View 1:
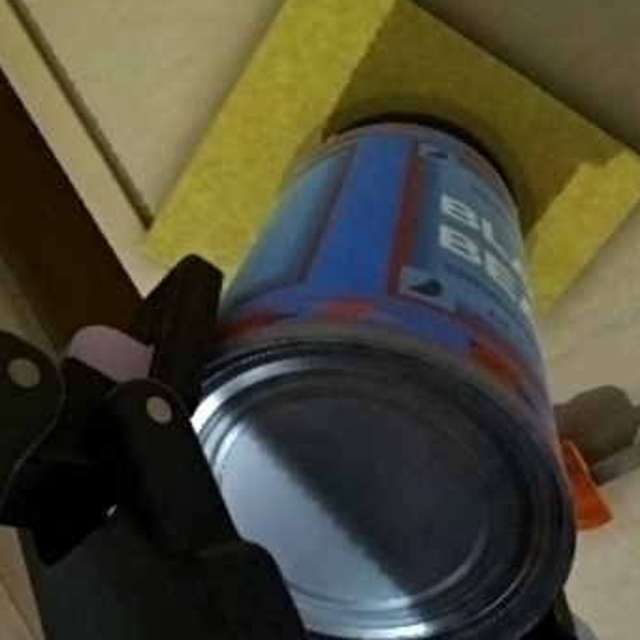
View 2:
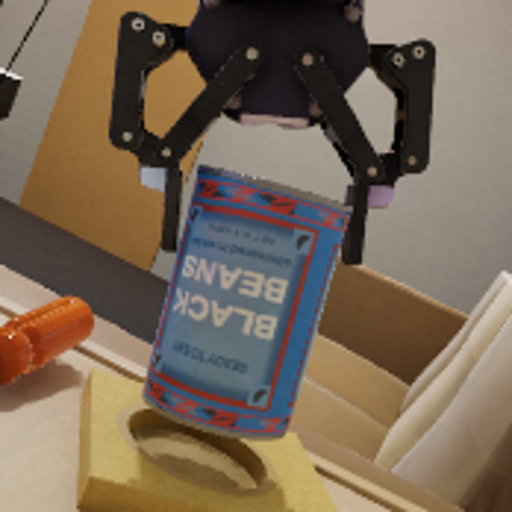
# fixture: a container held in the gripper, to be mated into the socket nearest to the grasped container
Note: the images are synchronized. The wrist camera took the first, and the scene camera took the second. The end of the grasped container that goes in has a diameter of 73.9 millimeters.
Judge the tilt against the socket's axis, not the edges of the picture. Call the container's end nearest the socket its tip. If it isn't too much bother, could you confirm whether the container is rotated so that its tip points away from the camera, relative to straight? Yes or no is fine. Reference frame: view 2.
No
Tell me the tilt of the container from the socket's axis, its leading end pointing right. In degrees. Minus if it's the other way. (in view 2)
+8.6
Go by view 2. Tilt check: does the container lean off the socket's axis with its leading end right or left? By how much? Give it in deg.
right, 8.6°
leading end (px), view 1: [395, 238]
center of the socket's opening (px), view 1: [402, 223]
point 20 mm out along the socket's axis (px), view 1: [395, 240]
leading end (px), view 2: [214, 413]
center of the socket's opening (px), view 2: [198, 446]
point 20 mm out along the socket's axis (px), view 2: [214, 411]
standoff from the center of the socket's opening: 19 mm
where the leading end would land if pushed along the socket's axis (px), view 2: [199, 447]
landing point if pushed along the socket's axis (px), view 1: [401, 222]
